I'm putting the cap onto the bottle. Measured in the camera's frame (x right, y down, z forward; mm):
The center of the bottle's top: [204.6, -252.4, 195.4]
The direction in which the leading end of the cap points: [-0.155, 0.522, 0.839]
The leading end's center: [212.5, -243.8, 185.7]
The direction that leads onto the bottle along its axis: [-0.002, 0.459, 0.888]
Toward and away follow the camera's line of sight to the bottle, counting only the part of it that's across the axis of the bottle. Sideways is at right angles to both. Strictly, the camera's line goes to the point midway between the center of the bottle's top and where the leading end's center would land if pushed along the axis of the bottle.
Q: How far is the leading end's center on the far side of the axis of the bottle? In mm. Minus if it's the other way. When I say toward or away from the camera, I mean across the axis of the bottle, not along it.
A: -5.6

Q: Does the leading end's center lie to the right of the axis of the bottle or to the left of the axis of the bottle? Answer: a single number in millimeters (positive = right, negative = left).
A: 13.3

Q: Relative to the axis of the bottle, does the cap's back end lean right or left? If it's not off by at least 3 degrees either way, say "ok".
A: Right

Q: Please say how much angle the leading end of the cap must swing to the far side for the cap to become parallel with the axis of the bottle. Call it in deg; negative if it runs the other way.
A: 8.7
